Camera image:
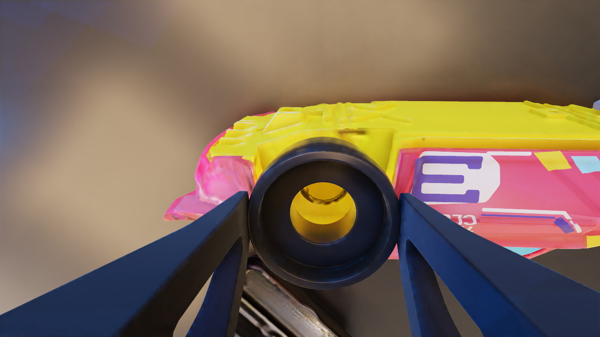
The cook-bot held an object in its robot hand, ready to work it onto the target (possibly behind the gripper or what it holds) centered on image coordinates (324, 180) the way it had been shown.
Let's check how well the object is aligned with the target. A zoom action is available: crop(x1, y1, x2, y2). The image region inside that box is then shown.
crop(220, 70, 410, 260)
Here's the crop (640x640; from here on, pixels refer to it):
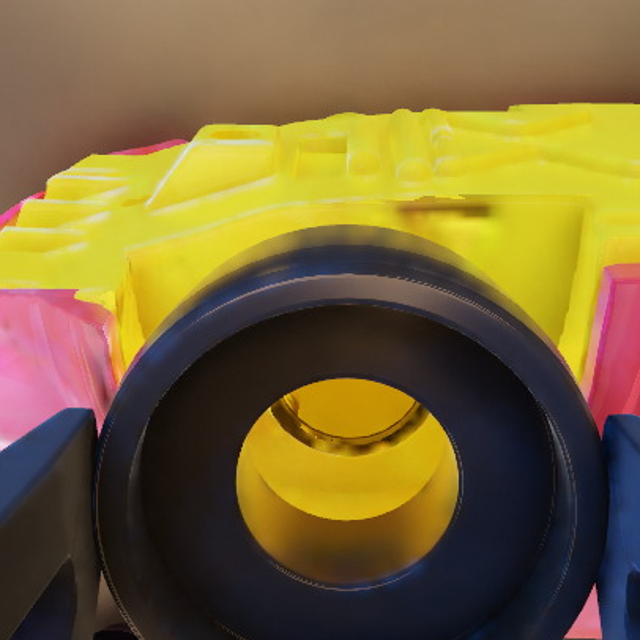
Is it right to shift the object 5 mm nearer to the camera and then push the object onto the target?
Not yet. Tilt the object's tail end 2° further from the camera, pivoting on its leading end. Then make that move, and push it straight on.
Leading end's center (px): (346, 426)
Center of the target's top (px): (350, 373)
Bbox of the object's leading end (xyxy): [139, 222, 556, 613]
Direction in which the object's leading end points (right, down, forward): [0.05, -0.29, 0.95]
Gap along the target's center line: 4 mm
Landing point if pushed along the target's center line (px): (346, 414)
